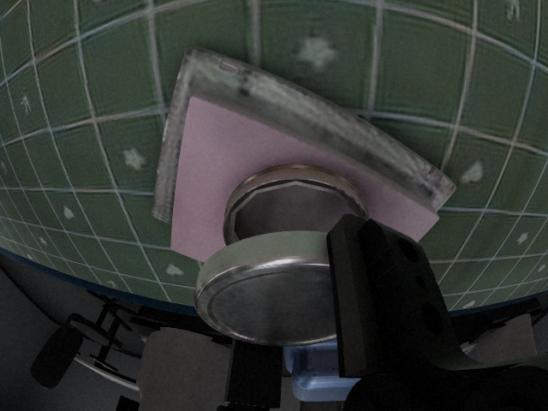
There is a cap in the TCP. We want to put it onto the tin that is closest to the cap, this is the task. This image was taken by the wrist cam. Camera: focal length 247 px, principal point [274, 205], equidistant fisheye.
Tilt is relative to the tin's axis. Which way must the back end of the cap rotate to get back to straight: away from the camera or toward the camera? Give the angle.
Toward the camera, 3°
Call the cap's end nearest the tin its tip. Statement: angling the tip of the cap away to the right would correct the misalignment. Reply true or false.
true
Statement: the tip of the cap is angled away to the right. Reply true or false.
false
